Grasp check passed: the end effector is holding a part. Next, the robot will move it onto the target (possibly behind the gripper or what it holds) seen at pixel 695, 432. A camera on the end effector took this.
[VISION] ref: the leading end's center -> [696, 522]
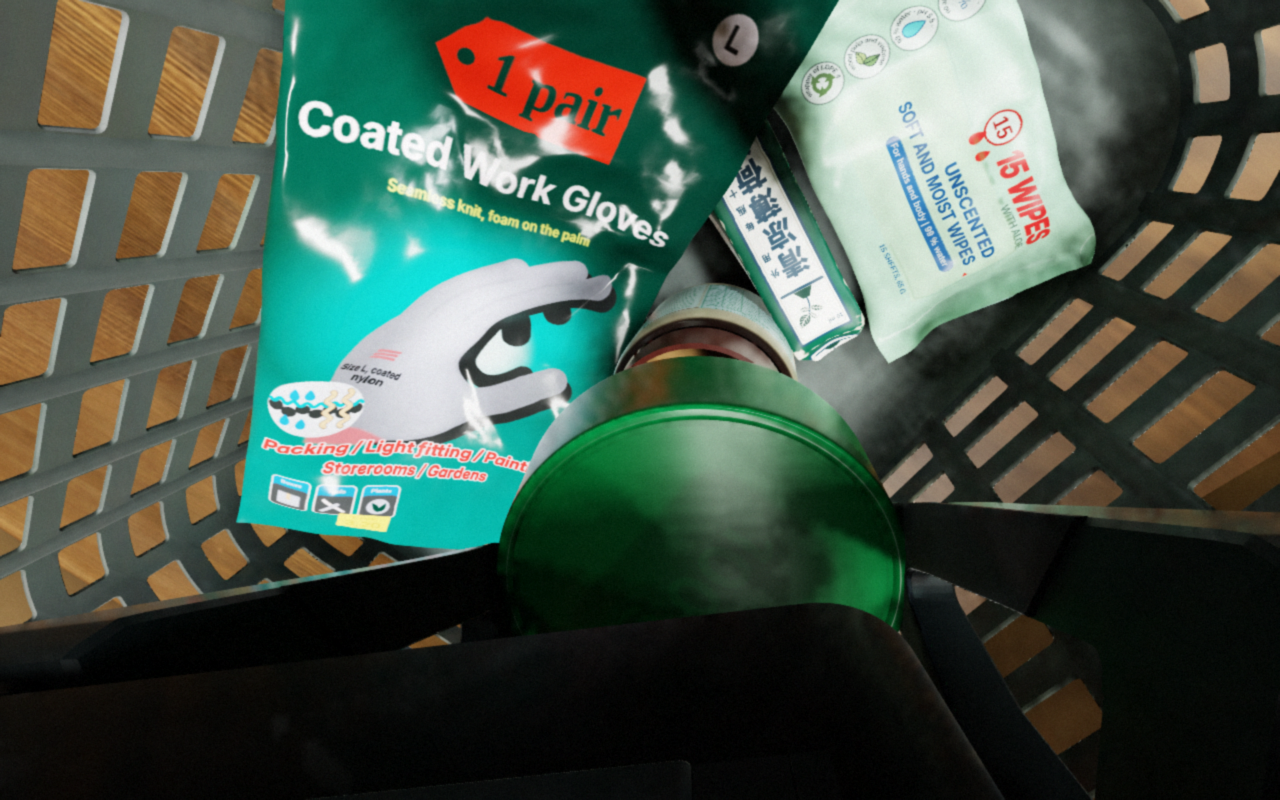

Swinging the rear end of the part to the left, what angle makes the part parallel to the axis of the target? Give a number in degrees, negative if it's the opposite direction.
7
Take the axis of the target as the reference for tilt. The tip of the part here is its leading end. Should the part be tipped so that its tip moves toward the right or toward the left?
Its tip should move toward the right.
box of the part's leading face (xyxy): [523, 355, 875, 657]
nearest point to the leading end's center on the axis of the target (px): [658, 588]
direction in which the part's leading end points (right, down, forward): [0.07, -0.38, 0.92]
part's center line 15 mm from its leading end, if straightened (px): [687, 571]
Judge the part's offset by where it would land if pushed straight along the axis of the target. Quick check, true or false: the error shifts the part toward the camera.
True
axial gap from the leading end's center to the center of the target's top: 7.7 cm
